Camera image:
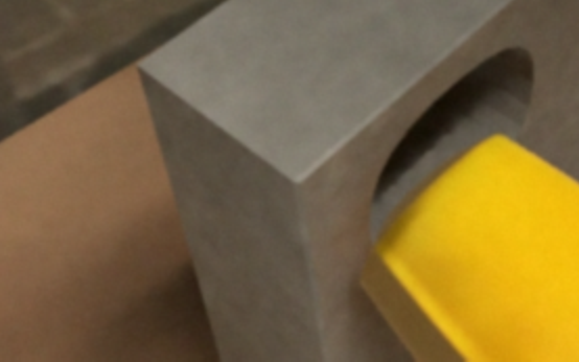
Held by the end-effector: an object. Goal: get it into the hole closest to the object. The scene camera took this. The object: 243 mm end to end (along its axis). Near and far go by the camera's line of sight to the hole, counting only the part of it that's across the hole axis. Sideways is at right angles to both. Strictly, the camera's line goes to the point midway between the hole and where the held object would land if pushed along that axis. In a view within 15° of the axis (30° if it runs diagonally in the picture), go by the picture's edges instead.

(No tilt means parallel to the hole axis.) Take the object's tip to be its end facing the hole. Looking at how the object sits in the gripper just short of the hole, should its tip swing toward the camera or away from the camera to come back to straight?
Its tip should swing 11° away from the camera.
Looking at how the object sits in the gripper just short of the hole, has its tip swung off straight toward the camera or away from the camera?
Its tip has swung 11° toward the camera.
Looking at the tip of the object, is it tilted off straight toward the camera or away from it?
Toward
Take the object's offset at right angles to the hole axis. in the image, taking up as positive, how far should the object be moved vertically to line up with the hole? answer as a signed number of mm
+7.3 mm
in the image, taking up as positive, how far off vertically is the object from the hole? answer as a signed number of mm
-7.3 mm
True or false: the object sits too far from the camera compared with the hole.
False
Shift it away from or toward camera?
Away
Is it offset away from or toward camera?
Toward
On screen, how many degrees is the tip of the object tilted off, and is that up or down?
7°, up
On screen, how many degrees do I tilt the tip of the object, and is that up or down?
7°, down
